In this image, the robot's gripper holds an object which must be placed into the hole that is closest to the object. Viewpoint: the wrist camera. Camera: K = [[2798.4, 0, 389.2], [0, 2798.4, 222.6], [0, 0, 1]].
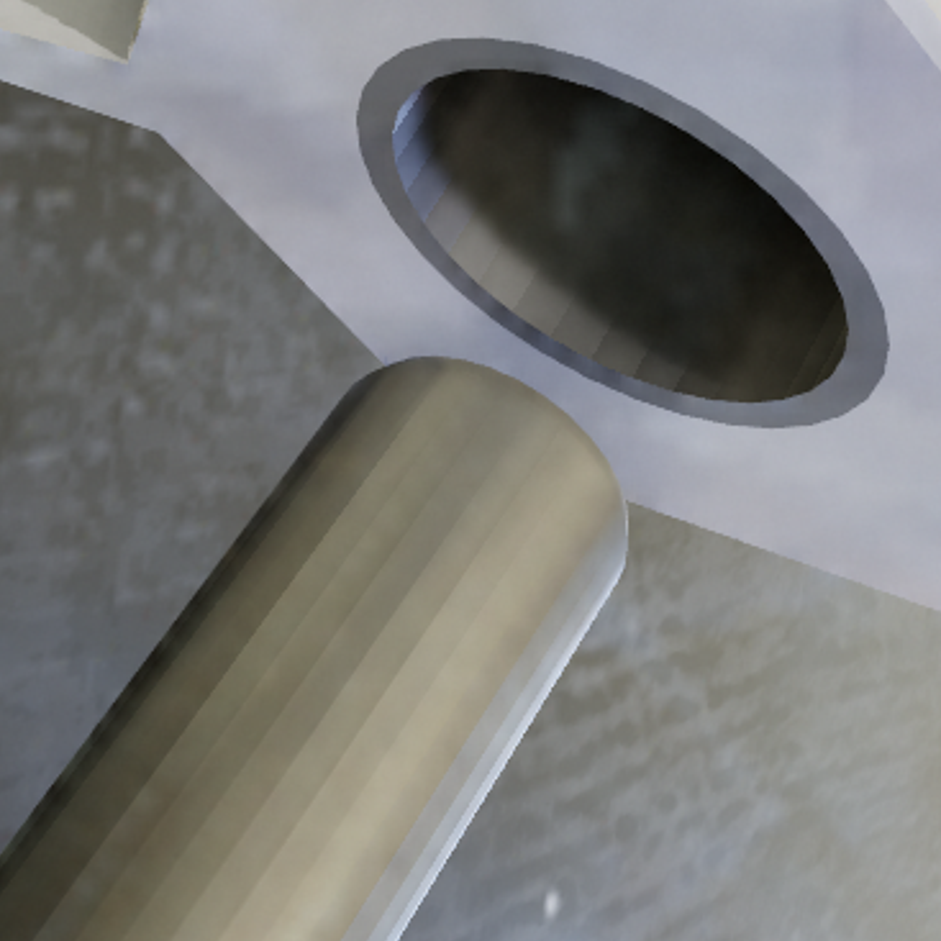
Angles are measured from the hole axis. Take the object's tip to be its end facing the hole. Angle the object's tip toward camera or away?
toward
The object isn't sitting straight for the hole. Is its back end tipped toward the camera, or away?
Toward
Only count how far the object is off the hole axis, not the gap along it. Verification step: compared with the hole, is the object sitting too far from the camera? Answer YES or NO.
YES
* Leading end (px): [494, 466]
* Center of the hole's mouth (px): [613, 243]
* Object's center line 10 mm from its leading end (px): [307, 741]
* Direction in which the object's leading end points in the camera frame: [0.47, -0.61, 0.64]
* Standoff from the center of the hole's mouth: 5 mm
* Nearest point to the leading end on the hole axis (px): [517, 406]
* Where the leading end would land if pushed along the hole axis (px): [587, 308]
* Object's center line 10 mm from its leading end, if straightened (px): [306, 785]
